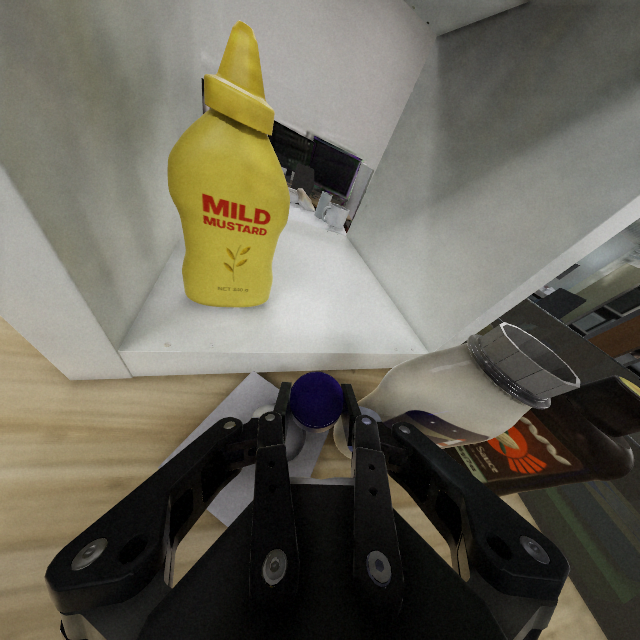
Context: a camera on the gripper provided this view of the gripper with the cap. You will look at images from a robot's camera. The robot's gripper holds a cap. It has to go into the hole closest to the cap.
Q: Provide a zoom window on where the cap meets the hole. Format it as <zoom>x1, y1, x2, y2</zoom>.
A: <zoom>230, 340, 370, 480</zoom>
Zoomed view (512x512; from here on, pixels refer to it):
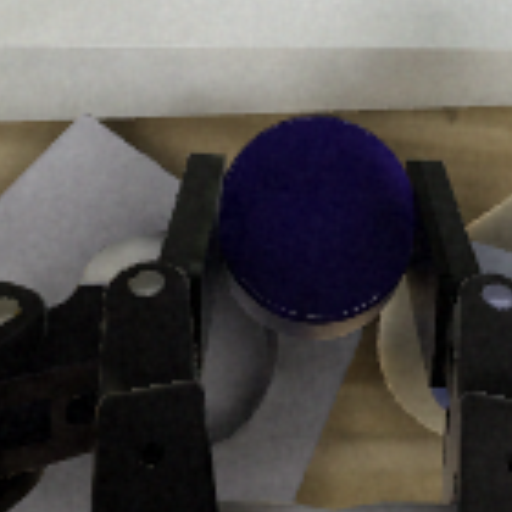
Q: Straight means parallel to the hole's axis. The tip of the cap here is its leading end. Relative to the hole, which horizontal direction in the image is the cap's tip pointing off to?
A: Right
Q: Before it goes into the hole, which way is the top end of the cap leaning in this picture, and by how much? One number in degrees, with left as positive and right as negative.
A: 16.2°
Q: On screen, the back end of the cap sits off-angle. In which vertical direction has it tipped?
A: Down
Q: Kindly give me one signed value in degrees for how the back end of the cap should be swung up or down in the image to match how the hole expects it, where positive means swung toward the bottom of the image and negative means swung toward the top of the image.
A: -5.8°
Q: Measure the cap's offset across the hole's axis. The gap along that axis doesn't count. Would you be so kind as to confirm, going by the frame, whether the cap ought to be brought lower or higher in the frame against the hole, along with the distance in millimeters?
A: Lower, 11.7 mm
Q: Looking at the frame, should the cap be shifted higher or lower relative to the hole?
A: Lower
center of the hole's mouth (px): [192, 339]
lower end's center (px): [314, 230]
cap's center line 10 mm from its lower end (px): [316, 215]
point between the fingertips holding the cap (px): [314, 193]
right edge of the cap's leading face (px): [408, 236]
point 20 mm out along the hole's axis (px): [213, 311]
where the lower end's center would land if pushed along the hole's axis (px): [260, 292]
